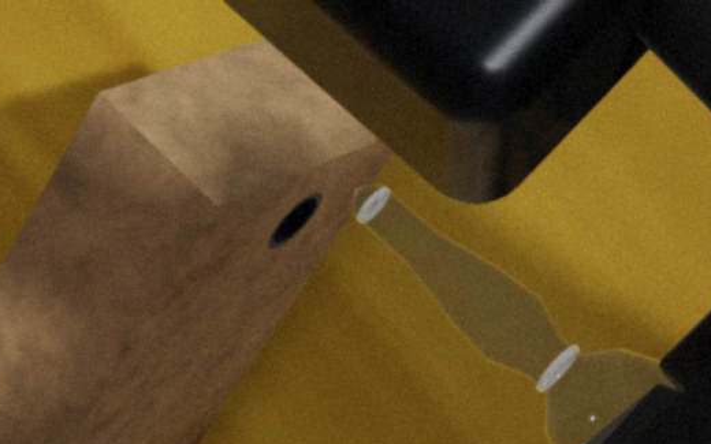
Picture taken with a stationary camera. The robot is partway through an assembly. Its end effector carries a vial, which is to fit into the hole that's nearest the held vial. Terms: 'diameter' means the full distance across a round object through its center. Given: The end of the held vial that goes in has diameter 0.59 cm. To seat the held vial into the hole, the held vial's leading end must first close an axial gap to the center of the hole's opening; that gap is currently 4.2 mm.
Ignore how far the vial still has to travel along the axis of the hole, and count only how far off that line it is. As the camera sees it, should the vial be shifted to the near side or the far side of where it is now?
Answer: the far side
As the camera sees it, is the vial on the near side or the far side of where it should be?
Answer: the near side
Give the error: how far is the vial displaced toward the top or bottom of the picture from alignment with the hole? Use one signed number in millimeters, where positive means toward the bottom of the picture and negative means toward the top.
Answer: -8 mm
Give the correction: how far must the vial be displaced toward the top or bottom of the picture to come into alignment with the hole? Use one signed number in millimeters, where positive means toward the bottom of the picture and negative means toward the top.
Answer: +8 mm
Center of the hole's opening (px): [295, 220]
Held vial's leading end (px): [355, 188]
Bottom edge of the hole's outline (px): [274, 242]
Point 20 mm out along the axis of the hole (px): [413, 334]
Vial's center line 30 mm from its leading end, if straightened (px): [539, 363]
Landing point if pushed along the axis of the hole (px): [330, 164]
